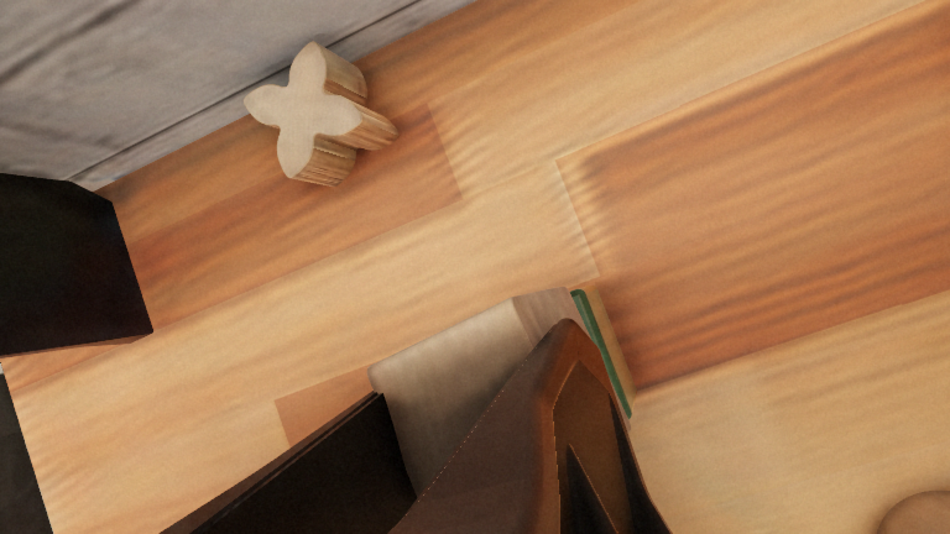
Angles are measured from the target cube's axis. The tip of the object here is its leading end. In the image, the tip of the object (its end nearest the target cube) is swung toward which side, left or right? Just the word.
right
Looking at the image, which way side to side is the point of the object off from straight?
Right
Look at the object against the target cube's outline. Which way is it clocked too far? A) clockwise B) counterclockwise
B
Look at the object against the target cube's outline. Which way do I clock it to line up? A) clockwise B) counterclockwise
A
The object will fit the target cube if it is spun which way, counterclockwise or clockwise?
clockwise
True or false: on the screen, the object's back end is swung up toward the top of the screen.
False
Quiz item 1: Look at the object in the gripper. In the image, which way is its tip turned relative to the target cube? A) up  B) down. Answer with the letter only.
A
